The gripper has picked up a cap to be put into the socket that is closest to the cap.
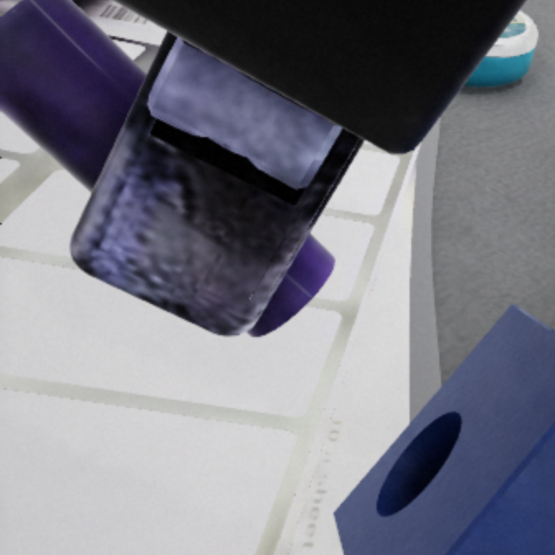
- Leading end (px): (293, 296)
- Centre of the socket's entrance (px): (418, 462)
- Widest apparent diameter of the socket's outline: 129 px
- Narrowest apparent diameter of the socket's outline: 40 px
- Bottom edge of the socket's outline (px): (378, 514)
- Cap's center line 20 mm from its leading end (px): (175, 185)
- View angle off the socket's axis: 70.9°
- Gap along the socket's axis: 27.7 mm
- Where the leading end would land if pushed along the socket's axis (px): (452, 421)
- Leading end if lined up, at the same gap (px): (255, 339)
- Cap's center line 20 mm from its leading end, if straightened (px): (163, 194)
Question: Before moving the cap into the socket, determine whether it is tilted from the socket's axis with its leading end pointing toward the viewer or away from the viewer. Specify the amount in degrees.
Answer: 7.2° away
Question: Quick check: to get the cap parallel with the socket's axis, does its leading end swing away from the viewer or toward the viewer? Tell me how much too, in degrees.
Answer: 7.2° toward
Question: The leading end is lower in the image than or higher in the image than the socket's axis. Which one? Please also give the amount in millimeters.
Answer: 7.1 mm higher
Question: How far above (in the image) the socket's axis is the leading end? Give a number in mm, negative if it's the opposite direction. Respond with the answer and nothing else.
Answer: 7.1
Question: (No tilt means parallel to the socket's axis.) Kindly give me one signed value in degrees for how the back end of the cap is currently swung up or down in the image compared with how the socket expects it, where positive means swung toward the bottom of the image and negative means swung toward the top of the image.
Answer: -4.6°
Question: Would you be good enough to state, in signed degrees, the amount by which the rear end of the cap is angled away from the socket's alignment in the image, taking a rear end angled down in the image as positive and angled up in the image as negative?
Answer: -4.6°
